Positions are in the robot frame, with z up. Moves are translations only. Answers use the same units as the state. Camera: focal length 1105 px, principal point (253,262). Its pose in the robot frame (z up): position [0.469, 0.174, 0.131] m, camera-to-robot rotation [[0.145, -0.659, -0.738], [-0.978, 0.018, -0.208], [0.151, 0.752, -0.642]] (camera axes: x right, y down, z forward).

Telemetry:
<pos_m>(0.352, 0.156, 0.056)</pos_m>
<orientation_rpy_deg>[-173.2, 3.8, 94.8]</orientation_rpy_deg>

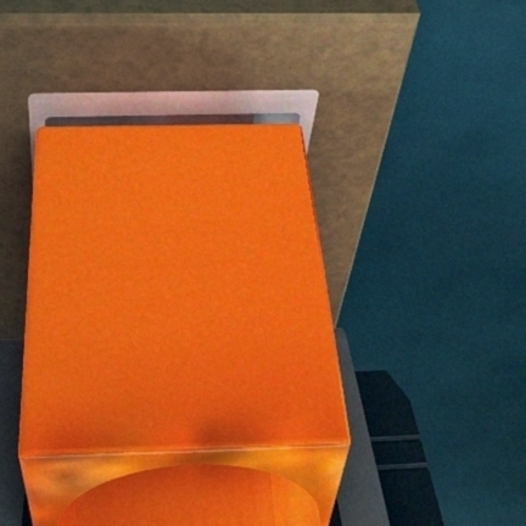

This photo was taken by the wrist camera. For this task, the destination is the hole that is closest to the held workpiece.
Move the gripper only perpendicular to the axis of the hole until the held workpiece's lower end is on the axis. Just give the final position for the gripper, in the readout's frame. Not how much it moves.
(0.347, 0.156, 0.056)
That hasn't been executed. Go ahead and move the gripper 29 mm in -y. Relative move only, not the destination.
(0.000, -0.029, 0.000)
